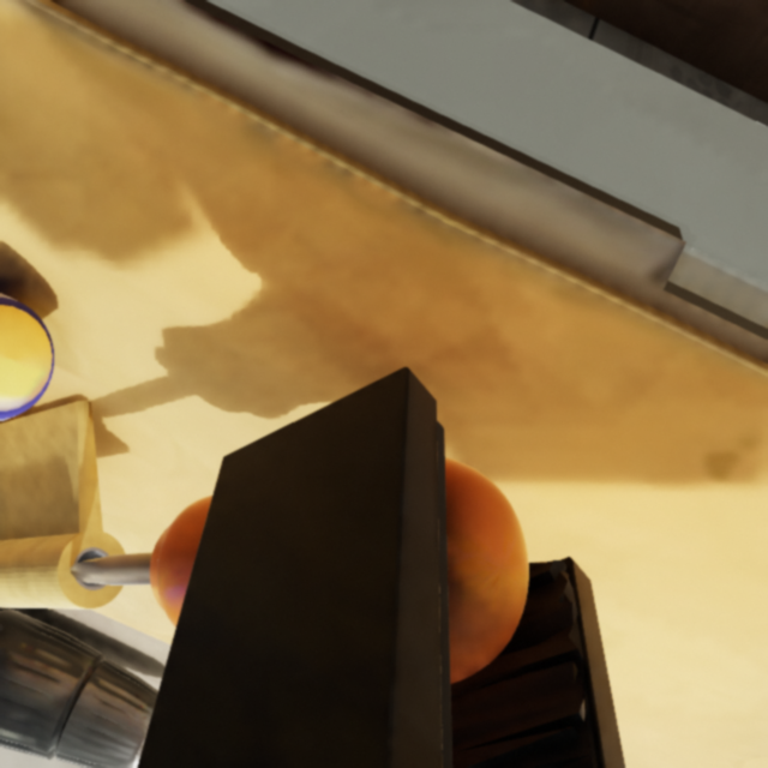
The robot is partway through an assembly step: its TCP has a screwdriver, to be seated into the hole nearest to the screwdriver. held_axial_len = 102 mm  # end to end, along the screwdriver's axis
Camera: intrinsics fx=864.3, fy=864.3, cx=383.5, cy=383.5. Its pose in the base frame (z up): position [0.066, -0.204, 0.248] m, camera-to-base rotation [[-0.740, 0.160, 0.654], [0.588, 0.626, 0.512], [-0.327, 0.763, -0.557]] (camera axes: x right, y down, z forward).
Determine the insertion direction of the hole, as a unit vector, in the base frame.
[1.00, 0.00, 0.00]
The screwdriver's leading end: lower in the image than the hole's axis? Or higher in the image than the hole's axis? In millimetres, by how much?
Lower, 0.1 mm
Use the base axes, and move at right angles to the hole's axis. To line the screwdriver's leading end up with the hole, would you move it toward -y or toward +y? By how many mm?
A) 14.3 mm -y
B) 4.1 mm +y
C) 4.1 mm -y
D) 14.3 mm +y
B
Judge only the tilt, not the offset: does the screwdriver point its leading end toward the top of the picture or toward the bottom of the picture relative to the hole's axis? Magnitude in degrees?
Up, 1 degree
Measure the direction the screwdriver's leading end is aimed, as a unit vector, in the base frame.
[1.00, -0.01, -0.01]
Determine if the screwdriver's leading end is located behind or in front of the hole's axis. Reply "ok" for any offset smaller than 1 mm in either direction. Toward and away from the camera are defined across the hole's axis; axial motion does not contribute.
In front
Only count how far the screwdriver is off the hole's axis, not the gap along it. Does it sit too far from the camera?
No.
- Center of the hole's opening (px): (93, 569)
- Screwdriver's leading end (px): (72, 570)
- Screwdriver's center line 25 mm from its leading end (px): (142, 569)
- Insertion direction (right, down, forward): [-0.74, 0.16, 0.65]
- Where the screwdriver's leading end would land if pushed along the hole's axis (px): (71, 570)
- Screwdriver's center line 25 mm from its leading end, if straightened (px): (142, 567)
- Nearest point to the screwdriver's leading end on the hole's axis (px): (94, 569)
